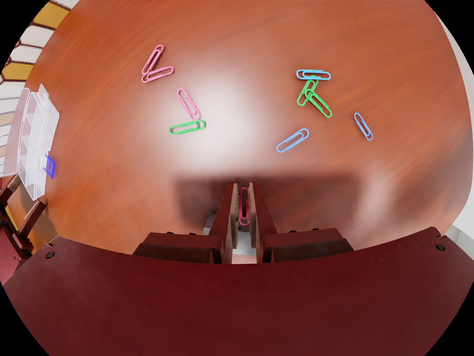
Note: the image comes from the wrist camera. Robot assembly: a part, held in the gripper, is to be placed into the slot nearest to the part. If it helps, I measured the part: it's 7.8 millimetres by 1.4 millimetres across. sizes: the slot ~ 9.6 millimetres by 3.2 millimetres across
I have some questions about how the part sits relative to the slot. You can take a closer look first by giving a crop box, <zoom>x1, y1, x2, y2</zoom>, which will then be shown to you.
<zoom>200, 170, 300, 270</zoom>
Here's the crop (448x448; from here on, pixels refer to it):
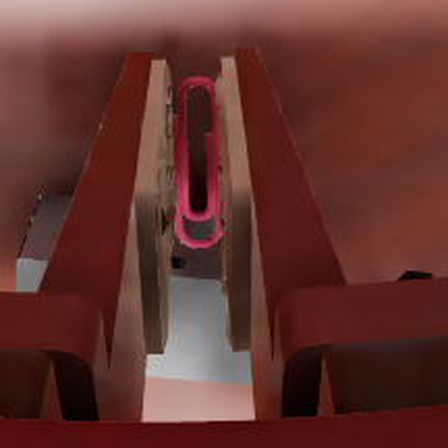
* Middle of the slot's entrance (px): (153, 260)
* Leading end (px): (199, 248)
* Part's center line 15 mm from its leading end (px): (197, 160)
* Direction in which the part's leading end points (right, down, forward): [0.04, 0.98, 0.19]
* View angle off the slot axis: 57°
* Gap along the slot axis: 3 mm
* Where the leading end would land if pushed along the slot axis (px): (197, 265)
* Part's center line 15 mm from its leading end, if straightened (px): (211, 164)
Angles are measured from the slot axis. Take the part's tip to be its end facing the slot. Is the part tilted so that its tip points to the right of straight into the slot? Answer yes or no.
yes
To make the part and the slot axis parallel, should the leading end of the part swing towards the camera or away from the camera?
Away
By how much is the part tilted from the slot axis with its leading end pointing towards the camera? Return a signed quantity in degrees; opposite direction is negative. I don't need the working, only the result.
5
